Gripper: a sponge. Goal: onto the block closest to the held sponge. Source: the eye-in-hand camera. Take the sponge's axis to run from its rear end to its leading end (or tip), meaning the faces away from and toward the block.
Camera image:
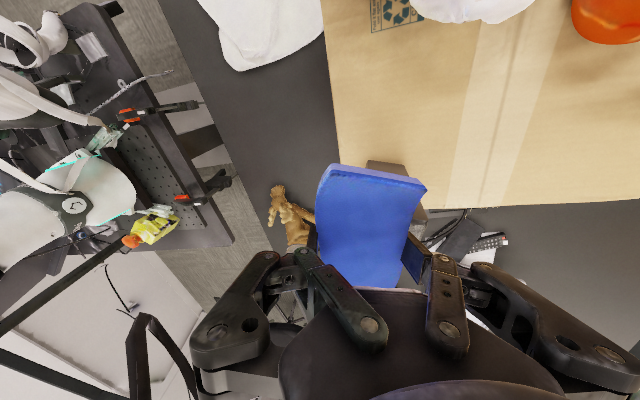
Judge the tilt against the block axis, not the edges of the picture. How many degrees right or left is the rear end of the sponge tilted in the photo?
8.8° right.

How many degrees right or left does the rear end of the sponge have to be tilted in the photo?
8.8° left.

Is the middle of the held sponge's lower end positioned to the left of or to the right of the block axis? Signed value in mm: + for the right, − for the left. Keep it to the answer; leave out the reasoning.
-29.7

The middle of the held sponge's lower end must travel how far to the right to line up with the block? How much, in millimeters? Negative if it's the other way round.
29.7

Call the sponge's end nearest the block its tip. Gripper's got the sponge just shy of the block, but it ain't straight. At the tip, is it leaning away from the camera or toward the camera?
Away

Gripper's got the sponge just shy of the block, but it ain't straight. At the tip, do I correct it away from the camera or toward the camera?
Toward

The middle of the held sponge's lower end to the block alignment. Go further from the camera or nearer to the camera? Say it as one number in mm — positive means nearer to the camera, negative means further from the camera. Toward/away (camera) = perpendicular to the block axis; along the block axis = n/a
-9.9

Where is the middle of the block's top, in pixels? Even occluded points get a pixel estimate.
(394, 230)

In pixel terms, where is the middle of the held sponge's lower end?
(358, 232)

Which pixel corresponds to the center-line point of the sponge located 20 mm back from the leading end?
(361, 248)

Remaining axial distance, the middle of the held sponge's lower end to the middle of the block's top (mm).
11.9 mm

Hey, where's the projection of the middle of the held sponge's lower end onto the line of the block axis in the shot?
(396, 240)

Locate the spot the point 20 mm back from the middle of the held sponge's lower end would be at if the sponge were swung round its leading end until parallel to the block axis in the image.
(357, 249)

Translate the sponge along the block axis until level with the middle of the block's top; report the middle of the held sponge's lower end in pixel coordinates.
(358, 223)

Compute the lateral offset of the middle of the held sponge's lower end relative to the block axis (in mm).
31.3 mm
